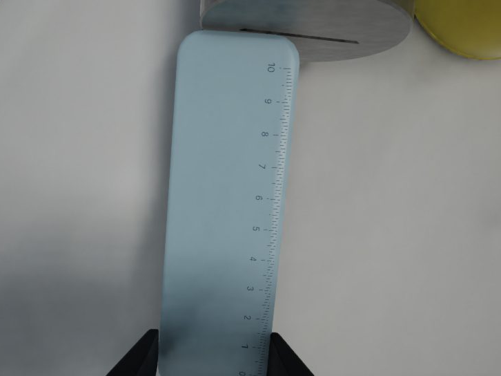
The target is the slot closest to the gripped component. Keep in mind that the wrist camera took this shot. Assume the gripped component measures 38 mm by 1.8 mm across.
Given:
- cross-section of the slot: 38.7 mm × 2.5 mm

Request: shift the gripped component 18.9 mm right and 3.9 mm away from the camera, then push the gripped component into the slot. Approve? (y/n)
No. Twist the gripped component 10.4° clockwise, as seen from its tail end. Then make that move, and guide it straight in.
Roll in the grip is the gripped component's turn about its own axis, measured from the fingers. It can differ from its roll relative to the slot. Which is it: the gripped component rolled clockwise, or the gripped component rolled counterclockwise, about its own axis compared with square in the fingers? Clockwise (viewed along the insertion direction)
Counterclockwise
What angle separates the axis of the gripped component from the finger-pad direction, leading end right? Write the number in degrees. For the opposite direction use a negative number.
0.5
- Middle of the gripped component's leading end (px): (239, 31)
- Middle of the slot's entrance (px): (300, 36)
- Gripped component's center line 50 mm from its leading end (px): (226, 194)
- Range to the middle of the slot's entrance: 11.3 cm
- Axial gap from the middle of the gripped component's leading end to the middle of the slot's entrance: 1.2 mm
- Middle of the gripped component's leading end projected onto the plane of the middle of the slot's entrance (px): (240, 27)
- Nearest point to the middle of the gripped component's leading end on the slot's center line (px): (300, 40)
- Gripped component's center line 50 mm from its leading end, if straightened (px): (228, 194)
